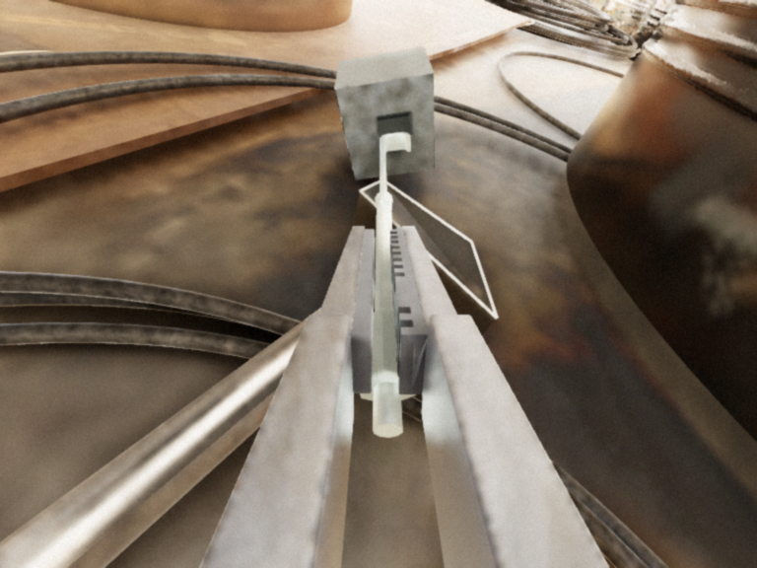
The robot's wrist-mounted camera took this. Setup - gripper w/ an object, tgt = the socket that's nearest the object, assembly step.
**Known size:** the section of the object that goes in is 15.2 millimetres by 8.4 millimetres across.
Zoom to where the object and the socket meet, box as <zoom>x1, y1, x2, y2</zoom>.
<zoom>330, 60, 490, 220</zoom>
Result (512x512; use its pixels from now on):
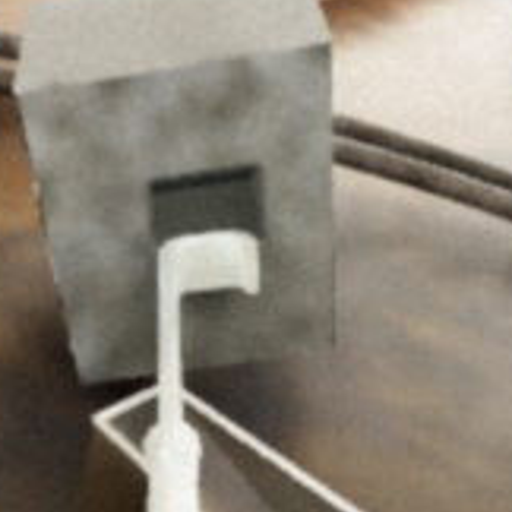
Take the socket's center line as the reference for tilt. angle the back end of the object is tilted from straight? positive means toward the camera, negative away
+8°
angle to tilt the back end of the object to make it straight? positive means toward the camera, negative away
-8°
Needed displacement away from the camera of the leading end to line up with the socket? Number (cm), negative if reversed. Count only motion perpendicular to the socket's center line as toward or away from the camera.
-0.65
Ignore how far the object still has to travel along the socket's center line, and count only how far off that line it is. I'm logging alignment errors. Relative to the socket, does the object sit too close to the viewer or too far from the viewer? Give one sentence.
It sits too far from the viewer.
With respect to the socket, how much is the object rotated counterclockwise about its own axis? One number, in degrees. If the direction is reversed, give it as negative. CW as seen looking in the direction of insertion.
-1
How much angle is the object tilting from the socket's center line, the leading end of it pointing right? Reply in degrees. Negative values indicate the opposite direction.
0
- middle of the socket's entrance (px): (205, 210)
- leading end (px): (208, 259)
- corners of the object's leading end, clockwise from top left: (167, 236), (244, 226), (247, 280), (173, 290)
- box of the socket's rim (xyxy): [141, 161, 267, 256]
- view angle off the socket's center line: 24°
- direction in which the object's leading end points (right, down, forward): [0.00, -0.66, 0.75]
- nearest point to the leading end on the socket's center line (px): (206, 218)
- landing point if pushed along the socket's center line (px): (207, 251)
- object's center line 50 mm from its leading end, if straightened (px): (228, 443)
